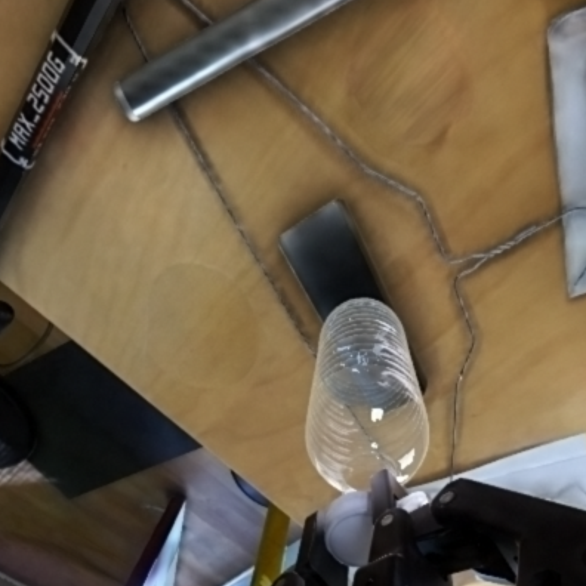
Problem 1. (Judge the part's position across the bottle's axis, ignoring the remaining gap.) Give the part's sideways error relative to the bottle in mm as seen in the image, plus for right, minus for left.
-4.2 mm
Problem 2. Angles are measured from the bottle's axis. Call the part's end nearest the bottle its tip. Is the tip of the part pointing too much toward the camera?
No
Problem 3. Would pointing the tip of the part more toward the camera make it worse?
No
